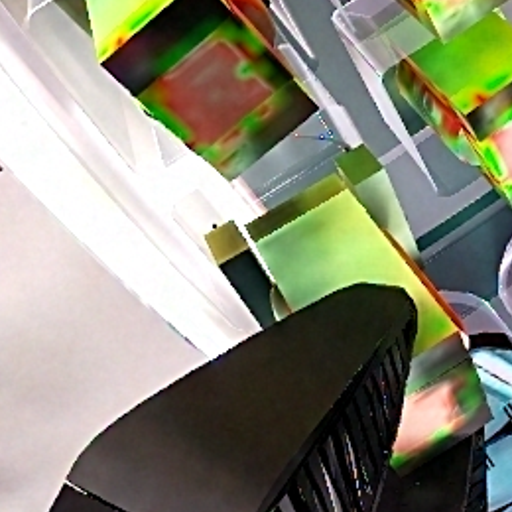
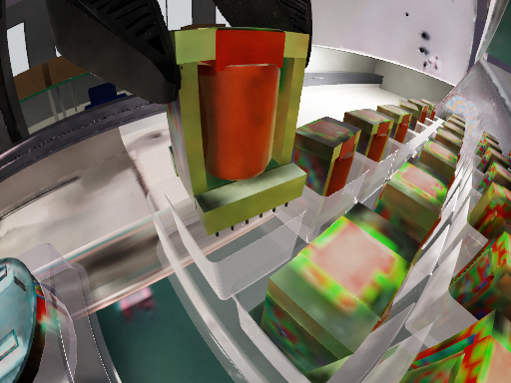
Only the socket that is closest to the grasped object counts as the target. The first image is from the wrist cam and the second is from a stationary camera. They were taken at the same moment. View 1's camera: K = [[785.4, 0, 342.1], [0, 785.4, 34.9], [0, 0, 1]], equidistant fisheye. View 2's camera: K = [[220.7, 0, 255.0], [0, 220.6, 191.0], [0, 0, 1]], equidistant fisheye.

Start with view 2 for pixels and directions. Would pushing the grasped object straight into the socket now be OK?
No. Tilt the grasped object's tail end 3 deg further from the camera, pivoting on its leading end. Turn it 5 deg anticlockwise, as seen from its tail end. Then guide it straight in.

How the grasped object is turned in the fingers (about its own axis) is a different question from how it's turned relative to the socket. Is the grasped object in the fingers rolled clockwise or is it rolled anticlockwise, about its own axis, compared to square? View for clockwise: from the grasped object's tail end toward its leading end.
clockwise

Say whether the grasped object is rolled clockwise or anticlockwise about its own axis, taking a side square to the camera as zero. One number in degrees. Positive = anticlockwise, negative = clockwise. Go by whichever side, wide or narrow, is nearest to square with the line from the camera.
26

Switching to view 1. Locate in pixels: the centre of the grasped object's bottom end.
(302, 227)

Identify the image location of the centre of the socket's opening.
(297, 217)

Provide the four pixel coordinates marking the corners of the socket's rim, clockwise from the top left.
(165, 208), (340, 99), (410, 222), (260, 315)

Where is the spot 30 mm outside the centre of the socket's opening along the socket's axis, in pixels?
(350, 315)

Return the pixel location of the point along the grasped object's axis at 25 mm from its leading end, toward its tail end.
(354, 306)

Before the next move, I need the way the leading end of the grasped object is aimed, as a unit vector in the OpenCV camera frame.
[-0.42, -0.40, 0.82]

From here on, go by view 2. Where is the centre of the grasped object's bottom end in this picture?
(231, 191)

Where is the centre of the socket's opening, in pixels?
(232, 198)

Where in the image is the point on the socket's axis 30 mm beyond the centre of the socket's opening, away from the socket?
(228, 118)

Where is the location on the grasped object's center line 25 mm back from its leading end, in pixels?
(230, 125)

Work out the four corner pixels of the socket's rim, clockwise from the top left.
(162, 190), (245, 158), (311, 207), (210, 266)

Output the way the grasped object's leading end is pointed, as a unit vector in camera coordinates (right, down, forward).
[-0.05, 0.74, 0.67]

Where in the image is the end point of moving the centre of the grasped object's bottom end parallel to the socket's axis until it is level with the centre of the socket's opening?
(232, 198)

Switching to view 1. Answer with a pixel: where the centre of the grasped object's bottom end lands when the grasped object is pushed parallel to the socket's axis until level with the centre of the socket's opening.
(297, 217)
